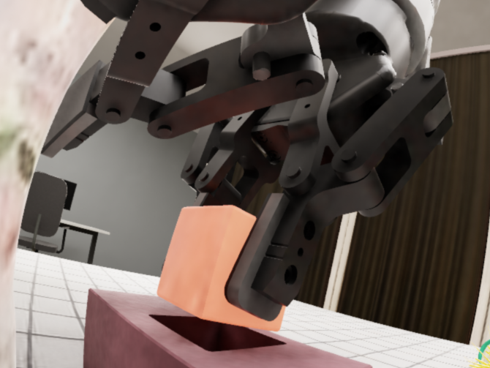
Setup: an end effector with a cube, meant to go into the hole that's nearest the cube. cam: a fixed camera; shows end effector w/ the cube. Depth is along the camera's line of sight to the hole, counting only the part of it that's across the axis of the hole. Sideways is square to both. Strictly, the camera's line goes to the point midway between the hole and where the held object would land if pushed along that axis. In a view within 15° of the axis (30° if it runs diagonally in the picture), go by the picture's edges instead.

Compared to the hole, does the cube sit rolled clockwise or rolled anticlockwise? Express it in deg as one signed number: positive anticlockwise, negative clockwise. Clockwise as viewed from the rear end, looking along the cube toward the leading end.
-6.8
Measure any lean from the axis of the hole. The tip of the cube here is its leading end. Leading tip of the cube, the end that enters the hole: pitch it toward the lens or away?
Away
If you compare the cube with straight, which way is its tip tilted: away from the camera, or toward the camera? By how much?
Toward the camera, 4.8 degrees
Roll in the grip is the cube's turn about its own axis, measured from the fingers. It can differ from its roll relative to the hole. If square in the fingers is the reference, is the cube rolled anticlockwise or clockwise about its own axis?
Clockwise
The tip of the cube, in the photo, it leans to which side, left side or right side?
left
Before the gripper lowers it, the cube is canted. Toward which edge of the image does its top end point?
Right
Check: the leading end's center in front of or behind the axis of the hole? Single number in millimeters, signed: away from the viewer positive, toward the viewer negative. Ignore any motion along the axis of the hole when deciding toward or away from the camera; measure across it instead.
-1.2
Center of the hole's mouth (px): x=216, y=330
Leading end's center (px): x=215, y=314
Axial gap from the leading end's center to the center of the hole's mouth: 6.2 mm
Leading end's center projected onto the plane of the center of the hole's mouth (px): x=212, y=330
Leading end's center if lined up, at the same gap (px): x=219, y=314
